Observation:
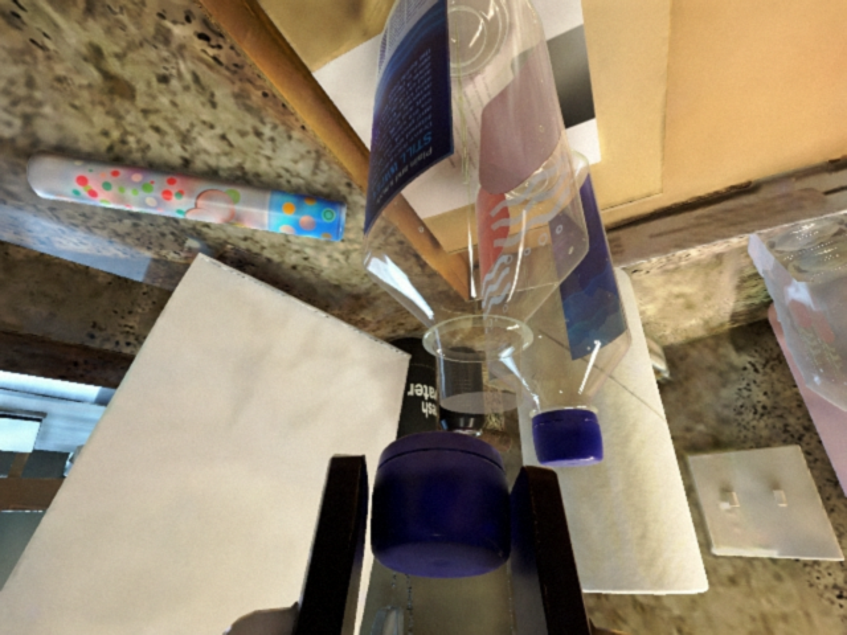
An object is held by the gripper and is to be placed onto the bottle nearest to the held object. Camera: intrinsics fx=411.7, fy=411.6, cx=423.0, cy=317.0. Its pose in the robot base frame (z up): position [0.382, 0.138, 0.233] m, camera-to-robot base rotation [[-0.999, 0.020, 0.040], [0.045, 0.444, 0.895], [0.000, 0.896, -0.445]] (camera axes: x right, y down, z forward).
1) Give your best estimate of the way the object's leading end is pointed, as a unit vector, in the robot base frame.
[-0.02, 0.33, -0.94]

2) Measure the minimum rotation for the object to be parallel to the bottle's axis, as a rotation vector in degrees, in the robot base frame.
[-19, -1, 0]

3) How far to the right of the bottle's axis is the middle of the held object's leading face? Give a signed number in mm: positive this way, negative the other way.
-11.0

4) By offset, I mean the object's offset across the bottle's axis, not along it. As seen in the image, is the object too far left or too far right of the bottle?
Too far left

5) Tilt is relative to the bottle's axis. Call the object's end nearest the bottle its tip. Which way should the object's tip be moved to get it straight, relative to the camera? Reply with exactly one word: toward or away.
toward

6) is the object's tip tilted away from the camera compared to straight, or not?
yes

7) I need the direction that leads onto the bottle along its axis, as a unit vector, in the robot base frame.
[0.00, 0.00, -1.00]

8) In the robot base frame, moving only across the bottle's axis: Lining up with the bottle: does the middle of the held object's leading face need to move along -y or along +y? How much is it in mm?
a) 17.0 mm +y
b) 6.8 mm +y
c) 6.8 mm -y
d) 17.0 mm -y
b

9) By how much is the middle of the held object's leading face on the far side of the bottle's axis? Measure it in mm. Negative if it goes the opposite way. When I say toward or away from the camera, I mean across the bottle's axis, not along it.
-7.3

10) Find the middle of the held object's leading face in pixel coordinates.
x=440, y=461

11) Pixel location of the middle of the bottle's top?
x=480, y=403

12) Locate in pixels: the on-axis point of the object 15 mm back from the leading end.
x=440, y=526

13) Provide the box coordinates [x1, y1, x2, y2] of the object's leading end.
[379, 429, 502, 487]

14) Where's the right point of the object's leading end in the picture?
x=502, y=460

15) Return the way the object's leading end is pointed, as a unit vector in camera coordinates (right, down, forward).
[0.03, -0.70, 0.71]

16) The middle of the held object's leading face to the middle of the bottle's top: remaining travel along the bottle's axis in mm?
15.7 mm

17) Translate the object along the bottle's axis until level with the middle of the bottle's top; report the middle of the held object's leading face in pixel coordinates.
x=439, y=397
